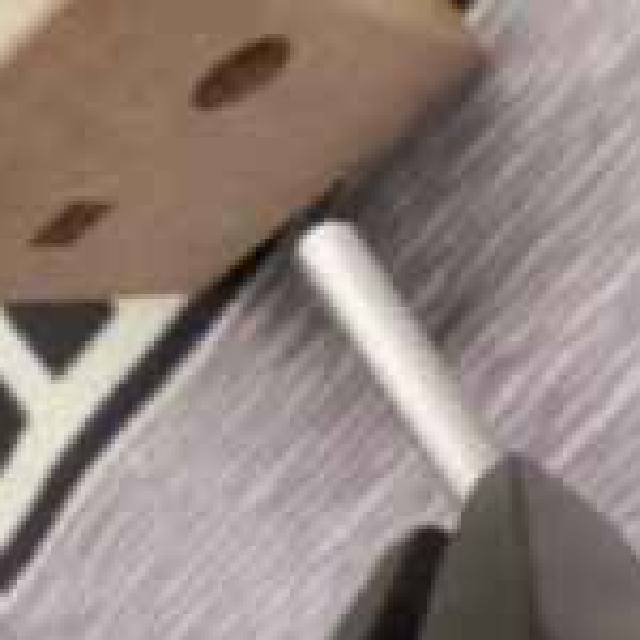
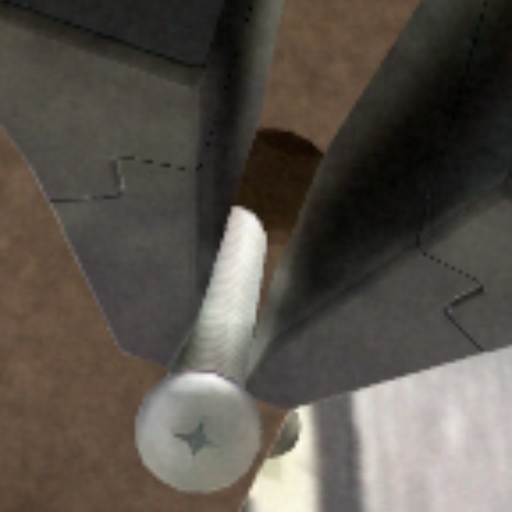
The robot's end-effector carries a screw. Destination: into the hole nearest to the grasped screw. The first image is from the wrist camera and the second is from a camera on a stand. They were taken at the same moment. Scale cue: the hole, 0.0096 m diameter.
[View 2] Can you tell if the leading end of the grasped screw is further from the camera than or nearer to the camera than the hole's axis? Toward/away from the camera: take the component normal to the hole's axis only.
Nearer
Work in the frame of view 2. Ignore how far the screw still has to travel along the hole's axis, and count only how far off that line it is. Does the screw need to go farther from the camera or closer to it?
Farther from the camera, by 1 mm.
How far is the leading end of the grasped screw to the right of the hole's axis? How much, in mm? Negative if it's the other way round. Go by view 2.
-2
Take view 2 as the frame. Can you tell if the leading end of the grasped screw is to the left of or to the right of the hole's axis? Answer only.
Left
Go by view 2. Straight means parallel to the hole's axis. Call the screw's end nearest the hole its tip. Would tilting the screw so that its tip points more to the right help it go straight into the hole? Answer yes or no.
yes
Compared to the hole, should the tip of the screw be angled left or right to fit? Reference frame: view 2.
Right.
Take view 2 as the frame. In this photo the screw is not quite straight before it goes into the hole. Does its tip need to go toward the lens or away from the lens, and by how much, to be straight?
Toward the lens, 5.3°
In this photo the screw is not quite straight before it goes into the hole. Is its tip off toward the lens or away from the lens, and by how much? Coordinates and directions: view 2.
Away from the lens, 5.3°
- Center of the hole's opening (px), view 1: [242, 74]
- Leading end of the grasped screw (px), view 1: [318, 236]
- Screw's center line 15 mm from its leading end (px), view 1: [419, 389]
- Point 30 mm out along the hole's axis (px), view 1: [443, 376]
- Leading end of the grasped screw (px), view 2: [230, 237]
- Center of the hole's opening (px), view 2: [274, 187]
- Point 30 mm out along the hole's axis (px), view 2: [226, 327]
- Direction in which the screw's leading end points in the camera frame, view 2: [0.00, -0.31, 0.95]
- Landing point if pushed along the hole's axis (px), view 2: [254, 169]
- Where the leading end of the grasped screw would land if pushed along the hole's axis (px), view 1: [221, 88]
